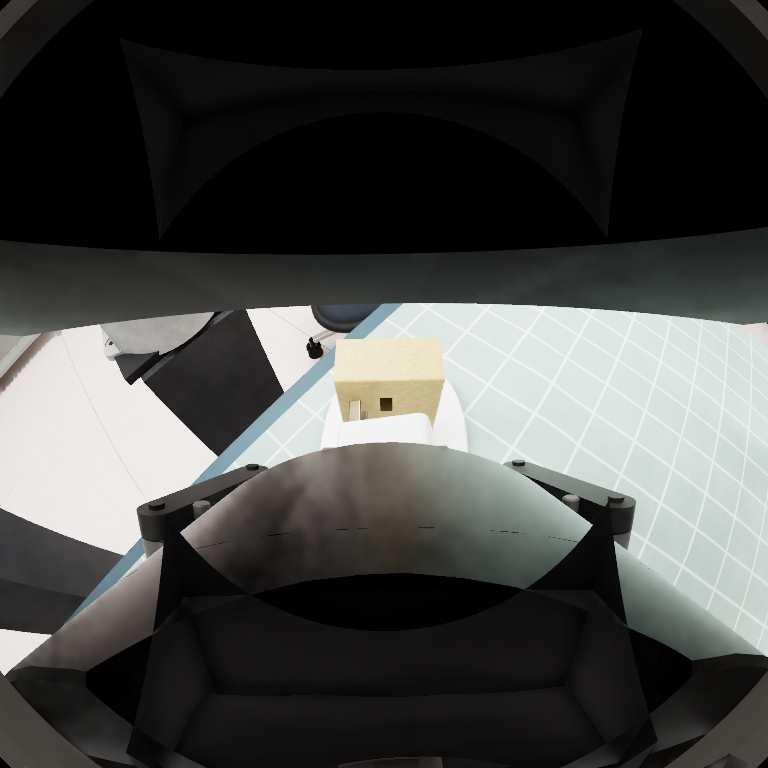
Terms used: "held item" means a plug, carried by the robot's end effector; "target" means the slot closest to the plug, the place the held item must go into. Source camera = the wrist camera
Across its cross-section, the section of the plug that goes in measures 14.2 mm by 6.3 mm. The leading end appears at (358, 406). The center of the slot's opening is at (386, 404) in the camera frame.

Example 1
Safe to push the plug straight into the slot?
No. Twist the plug 13° clockwise, as seen from its tail end. Shift the plug 15.2 mm right and 4.5 mm farther from the camera. Then slide it straight in.
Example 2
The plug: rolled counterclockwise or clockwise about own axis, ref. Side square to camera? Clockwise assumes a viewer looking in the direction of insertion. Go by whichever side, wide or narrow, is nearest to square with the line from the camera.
counterclockwise
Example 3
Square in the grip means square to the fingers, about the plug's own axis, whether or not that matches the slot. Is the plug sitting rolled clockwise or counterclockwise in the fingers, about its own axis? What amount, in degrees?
13° counterclockwise
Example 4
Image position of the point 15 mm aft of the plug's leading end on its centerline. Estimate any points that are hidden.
(358, 431)
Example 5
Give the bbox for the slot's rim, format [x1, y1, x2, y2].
[379, 397, 392, 411]
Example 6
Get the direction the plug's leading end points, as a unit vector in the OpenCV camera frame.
[-0.02, -0.83, 0.55]
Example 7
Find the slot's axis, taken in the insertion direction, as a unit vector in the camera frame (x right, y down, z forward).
[-0.02, -0.84, 0.54]
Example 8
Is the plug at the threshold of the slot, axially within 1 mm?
no
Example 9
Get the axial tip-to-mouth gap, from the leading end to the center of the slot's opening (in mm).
3.7
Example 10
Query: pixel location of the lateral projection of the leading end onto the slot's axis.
(386, 410)
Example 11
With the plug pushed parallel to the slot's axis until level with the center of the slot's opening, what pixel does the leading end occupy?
(358, 400)
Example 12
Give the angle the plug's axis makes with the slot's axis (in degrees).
0
